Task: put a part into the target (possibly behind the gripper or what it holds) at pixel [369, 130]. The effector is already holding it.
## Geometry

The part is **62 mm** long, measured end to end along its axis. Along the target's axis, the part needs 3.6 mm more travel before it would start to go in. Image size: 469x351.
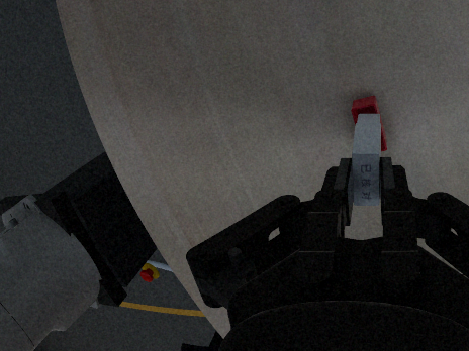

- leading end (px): (369, 136)
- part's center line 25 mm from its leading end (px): (368, 151)
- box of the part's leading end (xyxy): [358, 113, 380, 158]
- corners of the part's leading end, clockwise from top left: (358, 113), (380, 113), (380, 158), (359, 158)
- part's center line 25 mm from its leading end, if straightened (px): (368, 151)
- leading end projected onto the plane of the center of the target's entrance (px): (369, 134)
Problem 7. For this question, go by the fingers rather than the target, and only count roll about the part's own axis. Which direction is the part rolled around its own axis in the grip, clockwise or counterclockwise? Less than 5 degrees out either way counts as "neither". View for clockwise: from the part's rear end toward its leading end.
neither
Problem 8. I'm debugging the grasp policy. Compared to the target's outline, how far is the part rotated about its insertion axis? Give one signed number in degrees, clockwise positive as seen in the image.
13°
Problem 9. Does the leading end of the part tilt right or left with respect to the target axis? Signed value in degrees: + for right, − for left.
0
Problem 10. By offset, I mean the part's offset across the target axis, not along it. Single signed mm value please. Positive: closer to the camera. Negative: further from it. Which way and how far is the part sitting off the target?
-3.3
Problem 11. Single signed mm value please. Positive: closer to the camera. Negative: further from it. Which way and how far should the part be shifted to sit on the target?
3.3
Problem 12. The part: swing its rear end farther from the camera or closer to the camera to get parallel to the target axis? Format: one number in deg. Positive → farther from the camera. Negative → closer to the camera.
0
